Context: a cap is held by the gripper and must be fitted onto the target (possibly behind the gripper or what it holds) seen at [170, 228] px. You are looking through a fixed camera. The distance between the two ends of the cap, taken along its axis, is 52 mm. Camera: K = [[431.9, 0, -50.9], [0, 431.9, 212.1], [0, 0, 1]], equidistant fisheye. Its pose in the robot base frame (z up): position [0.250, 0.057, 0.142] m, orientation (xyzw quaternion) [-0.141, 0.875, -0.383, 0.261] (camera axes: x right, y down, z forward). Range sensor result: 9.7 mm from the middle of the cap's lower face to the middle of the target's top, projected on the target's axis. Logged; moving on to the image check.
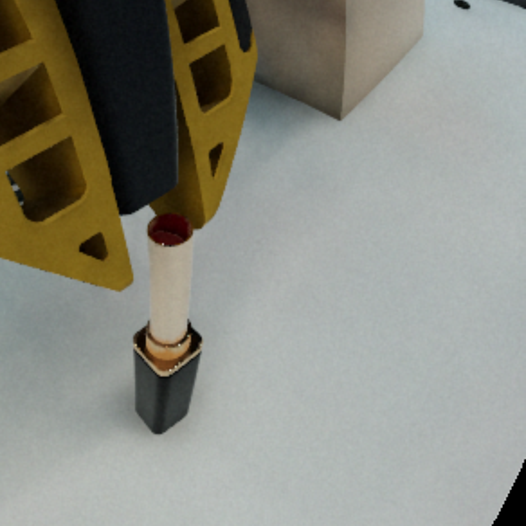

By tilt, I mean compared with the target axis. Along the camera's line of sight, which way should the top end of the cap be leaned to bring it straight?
Away from the camera

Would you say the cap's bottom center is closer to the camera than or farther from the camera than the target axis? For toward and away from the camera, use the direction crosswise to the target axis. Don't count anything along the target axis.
farther

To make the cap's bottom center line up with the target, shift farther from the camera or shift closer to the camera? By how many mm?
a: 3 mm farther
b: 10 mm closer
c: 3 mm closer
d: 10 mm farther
c

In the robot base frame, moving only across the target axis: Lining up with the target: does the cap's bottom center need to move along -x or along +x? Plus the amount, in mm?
8 mm -x

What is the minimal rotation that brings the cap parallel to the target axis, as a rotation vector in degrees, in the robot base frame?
[1, 2, 0]

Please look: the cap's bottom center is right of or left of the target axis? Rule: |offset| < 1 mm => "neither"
left

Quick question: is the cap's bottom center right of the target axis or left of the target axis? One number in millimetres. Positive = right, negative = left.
-7

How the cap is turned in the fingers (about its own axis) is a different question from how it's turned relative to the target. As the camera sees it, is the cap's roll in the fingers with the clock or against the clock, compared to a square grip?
with the clock

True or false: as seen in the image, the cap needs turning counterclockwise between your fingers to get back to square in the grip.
True

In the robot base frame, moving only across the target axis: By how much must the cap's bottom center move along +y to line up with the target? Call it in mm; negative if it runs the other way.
2

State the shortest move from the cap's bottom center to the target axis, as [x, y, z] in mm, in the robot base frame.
[-7.6, 1.9, 0.0]

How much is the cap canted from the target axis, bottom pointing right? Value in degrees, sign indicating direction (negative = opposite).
-1

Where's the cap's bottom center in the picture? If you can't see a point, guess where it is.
[128, 179]

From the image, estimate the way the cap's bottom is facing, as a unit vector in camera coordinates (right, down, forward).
[0.33, 0.73, 0.60]

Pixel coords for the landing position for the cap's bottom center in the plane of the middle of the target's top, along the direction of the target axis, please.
[133, 219]
